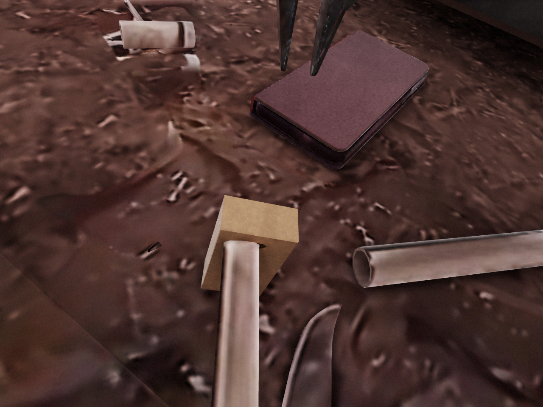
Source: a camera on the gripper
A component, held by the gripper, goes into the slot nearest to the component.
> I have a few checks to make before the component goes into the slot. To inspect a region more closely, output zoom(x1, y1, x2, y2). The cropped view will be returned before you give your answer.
zoom(180, 190, 340, 350)
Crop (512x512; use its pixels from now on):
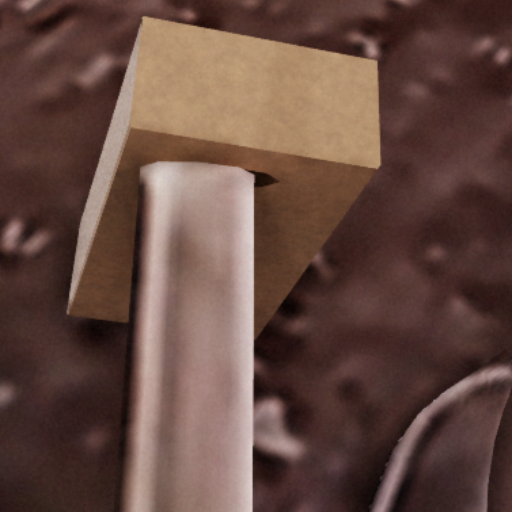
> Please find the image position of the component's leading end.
(197, 170)
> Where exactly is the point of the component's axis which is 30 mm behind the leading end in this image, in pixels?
(187, 414)
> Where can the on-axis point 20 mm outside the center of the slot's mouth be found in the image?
(211, 329)
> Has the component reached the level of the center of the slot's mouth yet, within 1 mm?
yes
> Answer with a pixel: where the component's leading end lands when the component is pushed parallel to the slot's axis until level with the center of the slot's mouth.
(198, 166)
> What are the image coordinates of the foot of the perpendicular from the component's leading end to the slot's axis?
(220, 180)
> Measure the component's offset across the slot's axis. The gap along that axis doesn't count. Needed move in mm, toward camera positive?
-2.1 mm
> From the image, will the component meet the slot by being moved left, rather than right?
No
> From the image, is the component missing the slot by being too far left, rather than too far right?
Yes
